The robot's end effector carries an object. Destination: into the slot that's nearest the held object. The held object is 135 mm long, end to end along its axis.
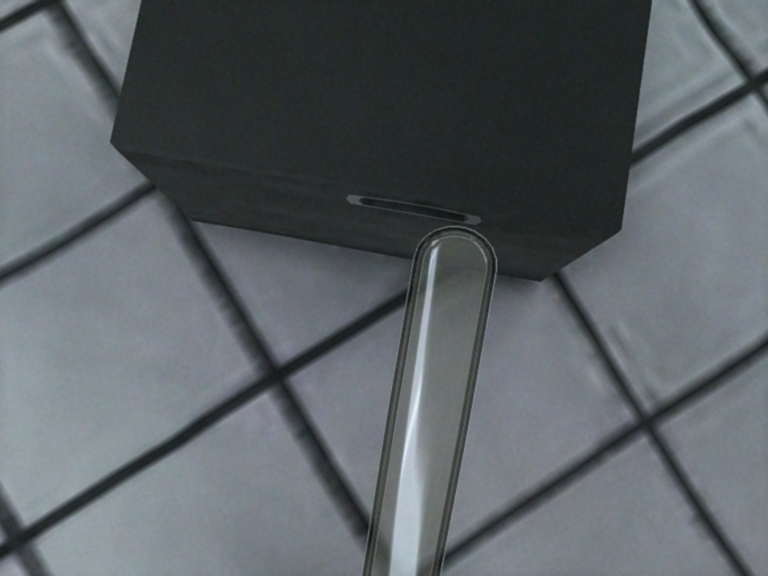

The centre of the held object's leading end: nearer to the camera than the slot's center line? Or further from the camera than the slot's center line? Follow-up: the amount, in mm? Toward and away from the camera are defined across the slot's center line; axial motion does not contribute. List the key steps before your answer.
Leading end at [461, 226], slot at [413, 209]
Gap along the axis ≈ 0.4 mm
Pushed straight in, it lands at [462, 223]
Its miss has a component of 6.6 px further from the camera
Scale that way ≈ 1.86 px/mm
Offset = 6.6 / 1.86 = 3.5 mm
Final answer: 3.5 mm further

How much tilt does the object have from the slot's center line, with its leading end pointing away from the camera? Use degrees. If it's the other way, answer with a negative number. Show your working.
If it were straight, the object would be seen about 77° from end-on
It's seen about 88° from end-on
Its tail end leans 88 - 77 = 11° further from the camera, so its leading end points nearer to the camera
Final answer: -11

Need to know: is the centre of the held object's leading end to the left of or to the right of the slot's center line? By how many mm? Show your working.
Leading end at [461, 226], slot at [413, 209]
Gap along the axis ≈ 0.4 mm
Pushed straight in, it lands at [462, 223]
Its miss has a component of 49.8 px to the right
Scale that way ≈ 8.16 px/mm
Offset = 49.8 / 8.16 = 6.1 mm
Final answer: 6.1 mm right

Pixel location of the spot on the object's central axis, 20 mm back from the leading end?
[434, 383]

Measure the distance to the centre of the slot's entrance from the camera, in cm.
9.5 cm

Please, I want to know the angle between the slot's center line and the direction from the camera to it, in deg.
77
